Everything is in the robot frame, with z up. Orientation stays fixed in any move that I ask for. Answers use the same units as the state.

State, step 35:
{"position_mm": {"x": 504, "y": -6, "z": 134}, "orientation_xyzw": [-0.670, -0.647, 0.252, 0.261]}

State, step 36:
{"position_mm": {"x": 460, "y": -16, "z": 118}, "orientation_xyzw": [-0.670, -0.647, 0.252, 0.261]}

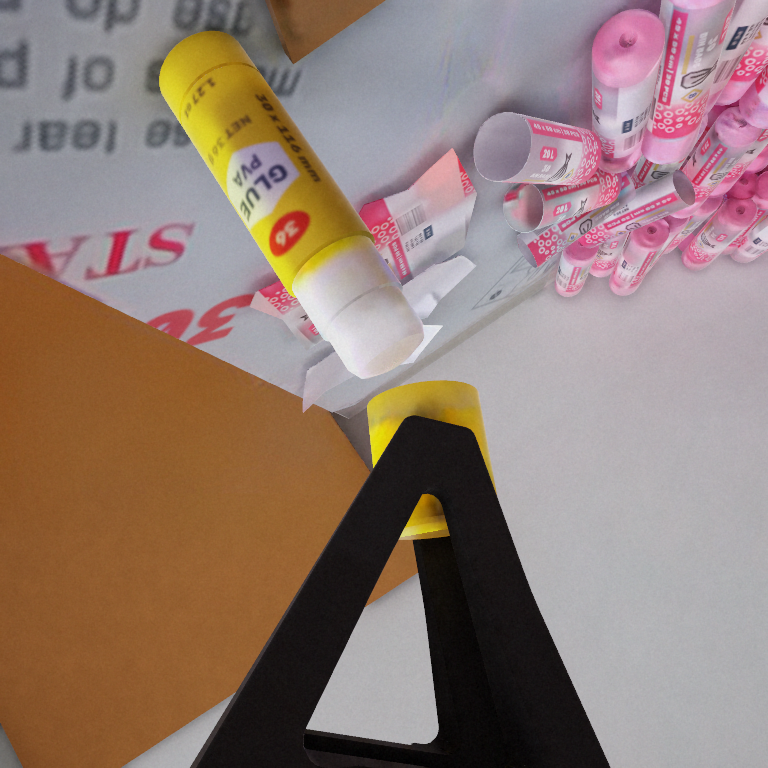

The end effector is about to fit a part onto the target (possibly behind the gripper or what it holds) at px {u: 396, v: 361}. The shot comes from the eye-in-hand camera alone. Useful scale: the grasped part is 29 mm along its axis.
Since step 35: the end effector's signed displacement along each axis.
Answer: {"x": -44, "y": -10, "z": -16}
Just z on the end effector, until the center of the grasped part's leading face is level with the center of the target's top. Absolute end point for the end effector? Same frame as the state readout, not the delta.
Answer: {"x": 460, "y": -16, "z": 106}
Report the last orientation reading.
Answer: [-0.670, -0.647, 0.252, 0.261]
